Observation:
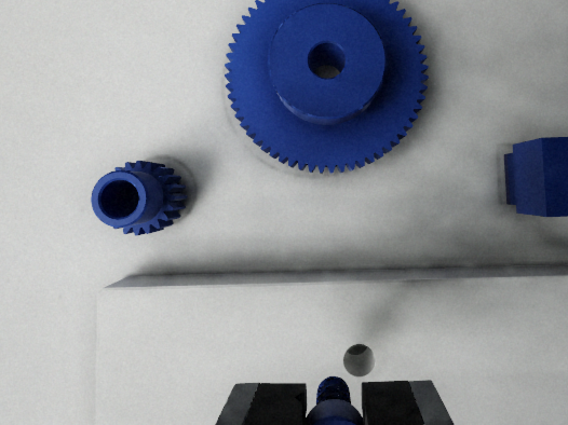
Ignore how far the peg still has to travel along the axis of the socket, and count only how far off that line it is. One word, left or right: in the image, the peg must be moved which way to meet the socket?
right
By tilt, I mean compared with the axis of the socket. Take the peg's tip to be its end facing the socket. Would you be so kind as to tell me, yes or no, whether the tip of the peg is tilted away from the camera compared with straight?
Yes
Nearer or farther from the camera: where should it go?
nearer
